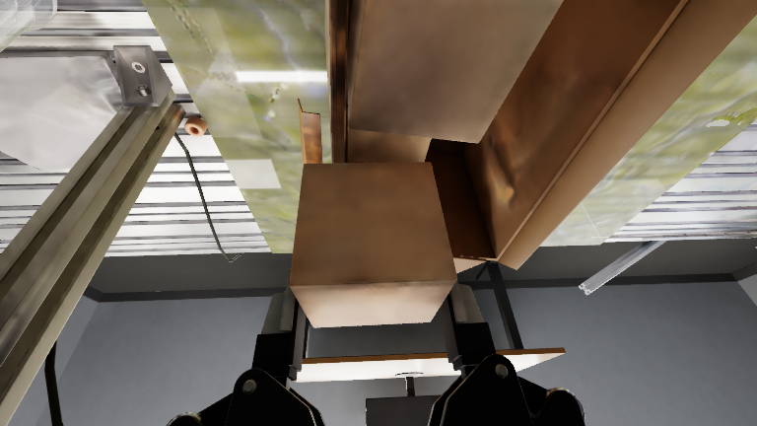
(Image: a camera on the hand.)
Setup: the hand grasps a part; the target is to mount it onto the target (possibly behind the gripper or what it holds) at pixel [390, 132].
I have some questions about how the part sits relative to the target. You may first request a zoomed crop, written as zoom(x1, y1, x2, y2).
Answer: zoom(130, 0, 520, 390)
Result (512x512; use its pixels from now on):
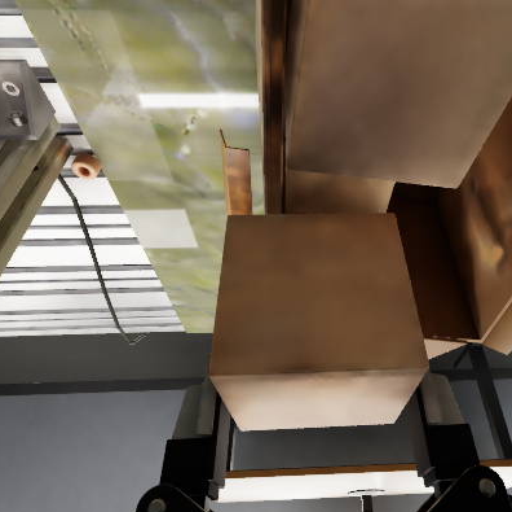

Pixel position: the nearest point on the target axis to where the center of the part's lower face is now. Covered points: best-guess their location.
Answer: (351, 267)

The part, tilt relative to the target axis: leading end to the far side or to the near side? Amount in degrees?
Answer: 1.0° to the near side

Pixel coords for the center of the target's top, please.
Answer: (342, 173)

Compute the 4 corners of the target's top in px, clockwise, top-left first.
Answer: (285, 119), (412, 127), (385, 215), (284, 211)

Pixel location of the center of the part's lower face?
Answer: (312, 261)

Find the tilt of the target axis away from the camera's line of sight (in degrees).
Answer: 39.2

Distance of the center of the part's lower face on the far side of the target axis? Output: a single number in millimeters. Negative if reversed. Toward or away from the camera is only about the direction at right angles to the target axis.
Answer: -5.3

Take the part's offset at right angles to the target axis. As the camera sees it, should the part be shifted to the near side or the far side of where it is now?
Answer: the far side

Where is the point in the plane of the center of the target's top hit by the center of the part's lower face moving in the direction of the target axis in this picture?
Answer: (309, 167)

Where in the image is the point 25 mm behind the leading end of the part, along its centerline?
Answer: (314, 317)

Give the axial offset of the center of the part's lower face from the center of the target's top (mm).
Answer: 58.5

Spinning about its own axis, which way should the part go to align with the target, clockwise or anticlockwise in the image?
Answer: It should go clockwise.

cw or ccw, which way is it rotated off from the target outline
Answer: ccw

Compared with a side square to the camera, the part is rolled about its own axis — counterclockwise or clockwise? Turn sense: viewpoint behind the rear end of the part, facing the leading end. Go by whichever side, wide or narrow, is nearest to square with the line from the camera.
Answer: clockwise

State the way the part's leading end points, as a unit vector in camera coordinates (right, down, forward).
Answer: [-0.06, -0.82, 0.57]

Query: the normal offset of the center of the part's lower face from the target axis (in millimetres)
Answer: 16.5
